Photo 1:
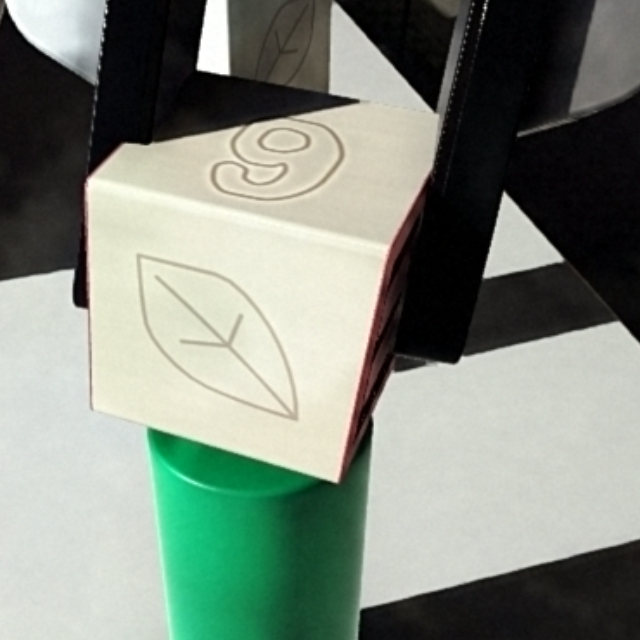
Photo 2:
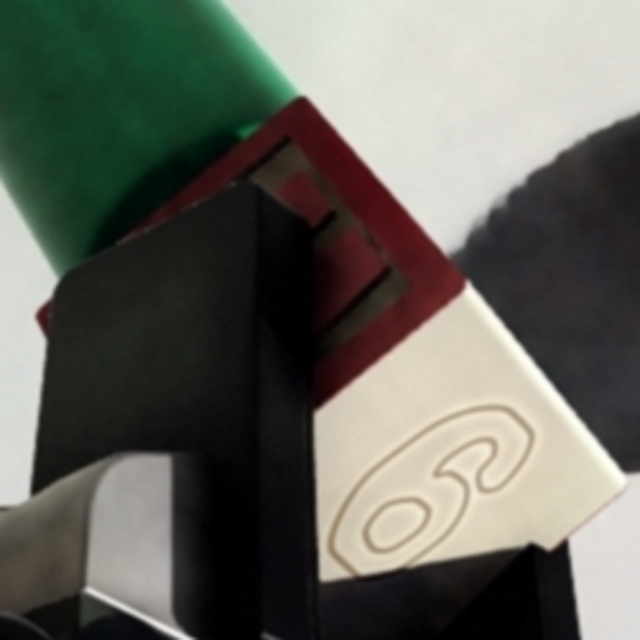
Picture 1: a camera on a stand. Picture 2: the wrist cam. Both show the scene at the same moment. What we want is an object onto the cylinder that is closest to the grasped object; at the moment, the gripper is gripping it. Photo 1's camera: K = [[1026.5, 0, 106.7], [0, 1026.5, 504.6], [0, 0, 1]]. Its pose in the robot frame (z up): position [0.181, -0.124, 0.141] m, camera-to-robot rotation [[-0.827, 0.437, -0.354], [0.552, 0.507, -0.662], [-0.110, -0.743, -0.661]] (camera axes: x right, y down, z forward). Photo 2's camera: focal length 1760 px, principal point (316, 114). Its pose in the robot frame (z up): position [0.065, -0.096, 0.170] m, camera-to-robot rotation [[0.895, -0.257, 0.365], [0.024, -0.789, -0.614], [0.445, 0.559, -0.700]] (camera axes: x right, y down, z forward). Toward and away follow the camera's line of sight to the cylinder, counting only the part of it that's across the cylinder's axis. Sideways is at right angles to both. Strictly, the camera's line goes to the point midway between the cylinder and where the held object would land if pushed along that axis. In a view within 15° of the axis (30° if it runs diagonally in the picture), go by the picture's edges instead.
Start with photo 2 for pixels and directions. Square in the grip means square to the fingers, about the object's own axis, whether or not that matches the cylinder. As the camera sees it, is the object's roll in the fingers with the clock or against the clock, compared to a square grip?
with the clock
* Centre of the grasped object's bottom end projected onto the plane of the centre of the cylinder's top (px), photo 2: (230, 254)
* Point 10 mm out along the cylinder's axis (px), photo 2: (274, 321)
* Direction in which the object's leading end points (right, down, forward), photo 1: [0.01, 0.70, 0.72]
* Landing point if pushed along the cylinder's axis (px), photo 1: (254, 416)
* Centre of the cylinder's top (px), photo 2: (227, 251)
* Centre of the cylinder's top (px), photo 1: (258, 417)
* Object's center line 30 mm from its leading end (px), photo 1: (282, 146)
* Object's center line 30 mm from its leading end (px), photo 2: (406, 513)
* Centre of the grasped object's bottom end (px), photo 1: (253, 376)
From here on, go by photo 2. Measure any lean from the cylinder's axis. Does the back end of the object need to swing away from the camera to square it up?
Yes
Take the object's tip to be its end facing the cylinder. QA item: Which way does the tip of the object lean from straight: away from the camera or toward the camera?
The tip leans 7.3° away from the camera.
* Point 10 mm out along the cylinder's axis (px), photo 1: (257, 351)
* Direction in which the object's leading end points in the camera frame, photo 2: [-0.40, -0.47, 0.78]
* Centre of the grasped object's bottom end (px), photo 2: (258, 296)
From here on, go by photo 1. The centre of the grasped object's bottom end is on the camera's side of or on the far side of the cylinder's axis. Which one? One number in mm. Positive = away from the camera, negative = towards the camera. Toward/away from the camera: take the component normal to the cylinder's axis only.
0.2
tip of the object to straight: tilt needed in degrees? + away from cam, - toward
-3.6°
